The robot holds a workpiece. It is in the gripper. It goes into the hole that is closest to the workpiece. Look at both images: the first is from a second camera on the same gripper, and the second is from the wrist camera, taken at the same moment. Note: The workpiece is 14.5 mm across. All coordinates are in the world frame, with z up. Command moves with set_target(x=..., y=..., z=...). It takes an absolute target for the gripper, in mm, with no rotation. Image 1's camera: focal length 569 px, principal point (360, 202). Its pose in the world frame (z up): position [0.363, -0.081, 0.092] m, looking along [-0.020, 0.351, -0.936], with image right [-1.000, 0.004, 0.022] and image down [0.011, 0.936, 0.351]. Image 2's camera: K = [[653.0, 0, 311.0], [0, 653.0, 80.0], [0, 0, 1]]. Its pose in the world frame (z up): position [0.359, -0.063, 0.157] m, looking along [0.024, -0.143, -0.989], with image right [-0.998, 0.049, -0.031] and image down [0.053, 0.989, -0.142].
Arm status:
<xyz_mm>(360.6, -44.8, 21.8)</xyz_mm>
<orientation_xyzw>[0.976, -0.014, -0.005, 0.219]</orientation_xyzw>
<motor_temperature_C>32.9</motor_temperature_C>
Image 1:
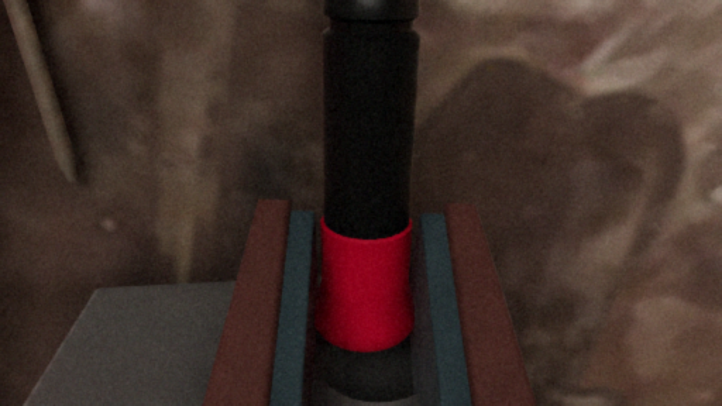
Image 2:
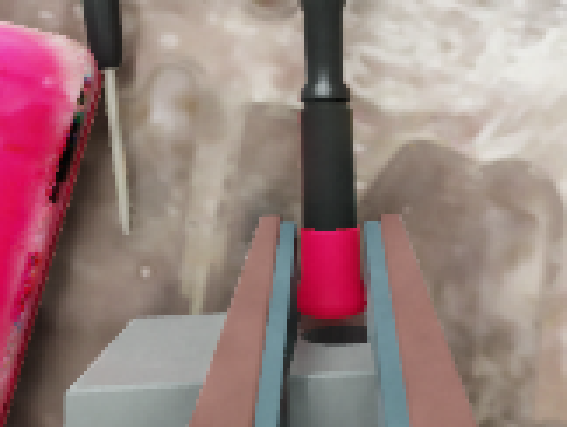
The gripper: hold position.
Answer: set_target(x=360.6, y=-44.8, z=21.8)
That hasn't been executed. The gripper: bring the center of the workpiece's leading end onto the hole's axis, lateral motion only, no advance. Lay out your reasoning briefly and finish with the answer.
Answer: Now at (360.6, -44.8, 21.8)
Move by (-1.6, 0.0, 4.2)
x: 360.6 - 1.6 = 359.0
y: -44.8 + 0.0 = -44.8
z: 21.8 + 4.2 = 26.0
=> set_target(x=359.0, y=-44.8, z=26.0)
